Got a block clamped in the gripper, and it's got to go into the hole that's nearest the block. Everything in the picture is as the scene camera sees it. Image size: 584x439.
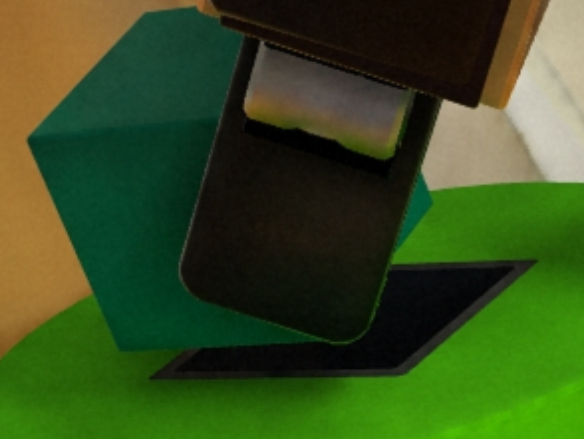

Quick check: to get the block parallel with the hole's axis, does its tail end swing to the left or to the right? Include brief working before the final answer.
Leading end at (277, 279)
20 mm back along its center line: (217, 131)
If it were straight, that would be at (237, 116)
The difference has a component of 23.3 px to the left
At about 8.82 px/mm, that's 23.3 / 8.82 = 2.6 mm
Its tail end leans asin(2.6 / 20) = 7° that way, so its leading end points to the right
Final answer: Right

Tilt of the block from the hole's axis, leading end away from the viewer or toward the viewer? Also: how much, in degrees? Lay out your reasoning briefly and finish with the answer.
If it were straight, the block would be seen about 72° from end-on
It's seen about 65° from end-on
Its tail end leans 72 - 65 = 7° toward the viewer, so its leading end points away from the viewer
Final answer: Away, 7 degrees

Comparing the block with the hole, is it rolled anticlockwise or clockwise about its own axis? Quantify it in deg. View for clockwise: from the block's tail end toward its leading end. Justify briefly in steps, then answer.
Across its leading end, its midline runs from (175, 286) to (384, 271)
Matched to the hole, that would run from (175, 285) to (384, 271)
So it's rolled about 0°
Final answer: 0 degrees

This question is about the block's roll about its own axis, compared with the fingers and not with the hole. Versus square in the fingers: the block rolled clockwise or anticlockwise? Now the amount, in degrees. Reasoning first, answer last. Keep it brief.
Across its leading end, its midline runs from (175, 286) to (384, 271)
Square in the fingers, that would run from (162, 306) to (395, 250)
So it's rolled about 18° clockwise
Final answer: Clockwise, 18 degrees

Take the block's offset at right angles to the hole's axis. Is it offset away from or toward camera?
Toward

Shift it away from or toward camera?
Away
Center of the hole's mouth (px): (345, 318)
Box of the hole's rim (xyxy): [171, 266, 516, 372]
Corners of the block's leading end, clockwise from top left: (230, 220), (436, 203), (330, 343), (117, 355)
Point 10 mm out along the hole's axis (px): (326, 239)
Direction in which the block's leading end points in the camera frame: [0.33, 0.82, 0.46]
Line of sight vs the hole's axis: 71 degrees
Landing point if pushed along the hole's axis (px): (291, 335)
